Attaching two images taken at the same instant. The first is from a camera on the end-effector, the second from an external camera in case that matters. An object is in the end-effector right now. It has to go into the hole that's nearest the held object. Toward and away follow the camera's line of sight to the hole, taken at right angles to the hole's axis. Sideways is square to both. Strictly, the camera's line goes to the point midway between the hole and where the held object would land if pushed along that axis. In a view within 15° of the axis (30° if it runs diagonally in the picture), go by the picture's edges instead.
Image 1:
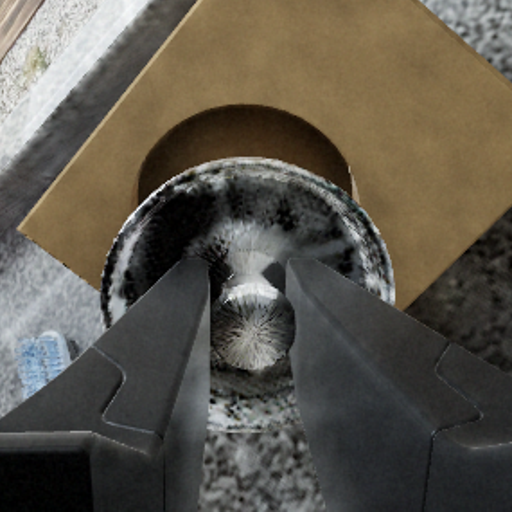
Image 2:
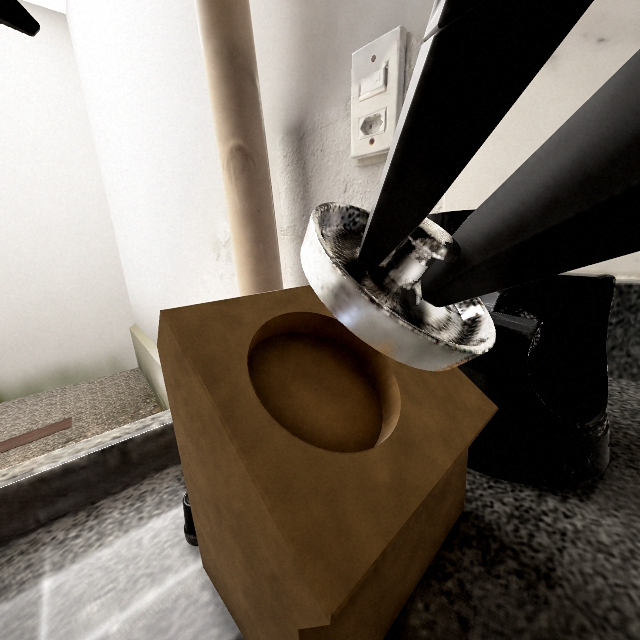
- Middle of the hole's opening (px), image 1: (243, 217)
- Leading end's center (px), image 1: (243, 282)
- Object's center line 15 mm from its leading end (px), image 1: (252, 327)
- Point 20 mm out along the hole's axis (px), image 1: (242, 257)
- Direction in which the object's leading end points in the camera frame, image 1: [-0.02, -0.25, 0.97]
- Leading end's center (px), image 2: (385, 292)
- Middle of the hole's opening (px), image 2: (329, 370)
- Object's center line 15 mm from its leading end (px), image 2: (431, 237)
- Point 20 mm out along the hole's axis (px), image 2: (362, 322)
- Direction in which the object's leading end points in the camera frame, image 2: [-0.47, 0.66, 0.58]
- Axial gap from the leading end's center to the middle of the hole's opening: 30 mm
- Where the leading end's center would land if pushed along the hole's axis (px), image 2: (330, 370)
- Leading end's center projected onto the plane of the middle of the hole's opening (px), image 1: (245, 218)

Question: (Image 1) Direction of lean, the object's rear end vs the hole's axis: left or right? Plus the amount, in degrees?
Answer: Right, 4.8°

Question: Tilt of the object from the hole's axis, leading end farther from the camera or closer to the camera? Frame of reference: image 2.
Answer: Closer

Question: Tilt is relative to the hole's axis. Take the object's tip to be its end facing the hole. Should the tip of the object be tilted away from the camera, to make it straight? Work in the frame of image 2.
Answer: Yes
